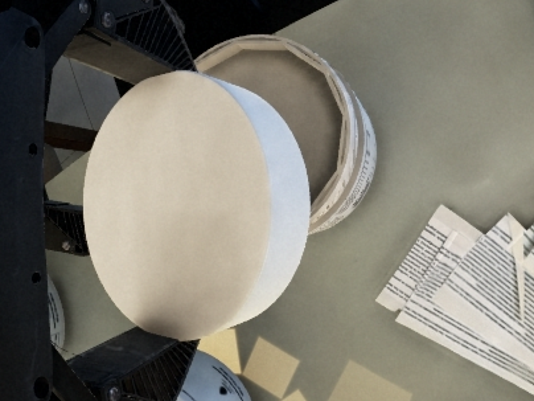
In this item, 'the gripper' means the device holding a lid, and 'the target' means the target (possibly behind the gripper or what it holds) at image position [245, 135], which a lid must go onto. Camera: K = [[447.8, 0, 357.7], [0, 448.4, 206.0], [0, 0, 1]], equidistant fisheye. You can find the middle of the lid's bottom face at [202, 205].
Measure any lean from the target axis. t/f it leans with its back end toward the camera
false
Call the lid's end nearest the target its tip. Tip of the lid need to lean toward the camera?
No
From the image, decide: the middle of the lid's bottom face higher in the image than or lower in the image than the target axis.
Lower
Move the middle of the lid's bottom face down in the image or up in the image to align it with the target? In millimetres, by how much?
Up, 32 mm
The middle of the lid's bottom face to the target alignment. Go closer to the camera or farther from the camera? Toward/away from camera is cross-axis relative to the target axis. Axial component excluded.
Closer
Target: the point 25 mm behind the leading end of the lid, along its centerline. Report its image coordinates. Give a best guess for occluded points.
[159, 205]
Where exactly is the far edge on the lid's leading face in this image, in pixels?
[126, 187]
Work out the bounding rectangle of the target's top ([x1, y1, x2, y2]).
[156, 35, 350, 242]
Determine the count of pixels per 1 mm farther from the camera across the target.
2.0
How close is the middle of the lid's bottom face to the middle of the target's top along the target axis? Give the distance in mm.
18 mm
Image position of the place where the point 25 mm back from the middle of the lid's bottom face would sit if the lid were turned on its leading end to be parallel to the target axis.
[171, 205]
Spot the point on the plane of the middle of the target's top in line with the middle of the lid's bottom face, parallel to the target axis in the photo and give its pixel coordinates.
[220, 204]
